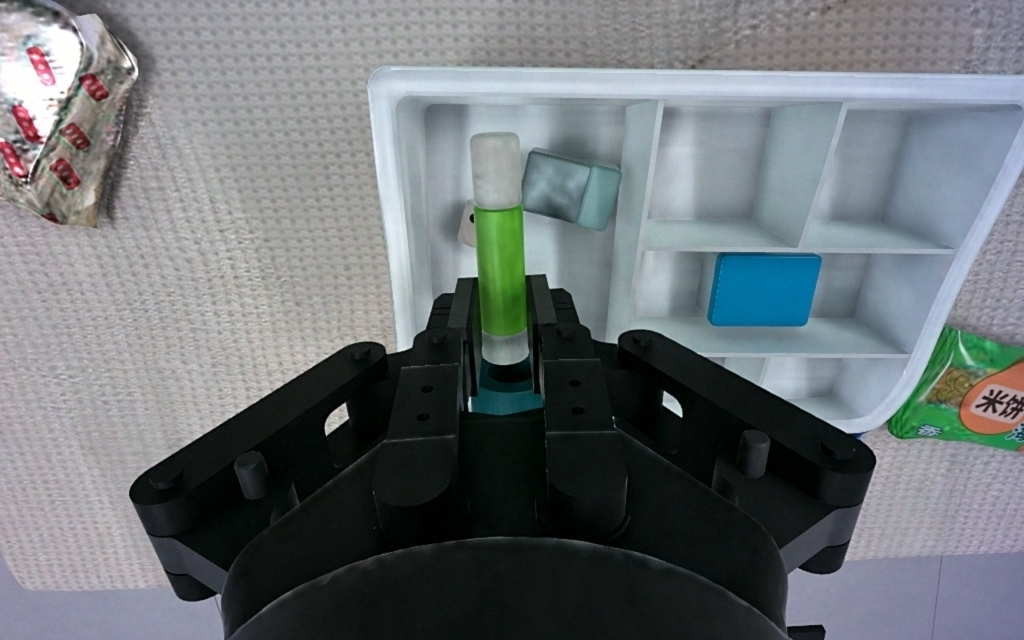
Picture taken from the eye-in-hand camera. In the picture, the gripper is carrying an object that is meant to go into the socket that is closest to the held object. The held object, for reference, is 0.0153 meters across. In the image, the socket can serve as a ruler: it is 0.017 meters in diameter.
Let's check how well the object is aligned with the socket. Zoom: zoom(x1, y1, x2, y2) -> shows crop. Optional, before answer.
zoom(370, 120, 670, 420)
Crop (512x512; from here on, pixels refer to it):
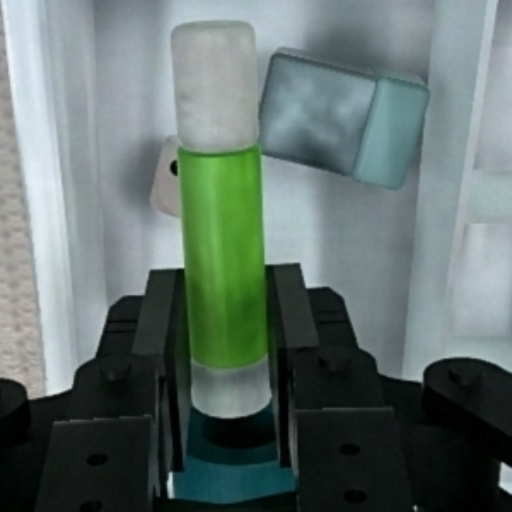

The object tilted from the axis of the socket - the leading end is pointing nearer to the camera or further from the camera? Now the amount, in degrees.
further, 0.5 degrees

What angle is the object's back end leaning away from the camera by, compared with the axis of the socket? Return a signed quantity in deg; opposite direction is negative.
-0.5

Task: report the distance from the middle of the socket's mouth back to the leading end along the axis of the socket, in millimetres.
8.4 mm

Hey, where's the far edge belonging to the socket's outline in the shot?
(241, 408)

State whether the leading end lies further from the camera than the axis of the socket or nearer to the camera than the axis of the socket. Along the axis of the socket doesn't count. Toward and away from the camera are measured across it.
nearer

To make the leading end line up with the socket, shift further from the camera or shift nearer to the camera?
further

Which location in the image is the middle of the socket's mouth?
(242, 428)

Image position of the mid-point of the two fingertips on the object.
(227, 328)

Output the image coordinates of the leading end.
(231, 400)

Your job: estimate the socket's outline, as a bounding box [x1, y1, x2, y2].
[200, 408, 284, 449]

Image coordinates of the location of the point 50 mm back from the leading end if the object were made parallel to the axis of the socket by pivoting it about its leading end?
(219, 144)

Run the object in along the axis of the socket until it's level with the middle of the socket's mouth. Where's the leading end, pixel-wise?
(233, 438)
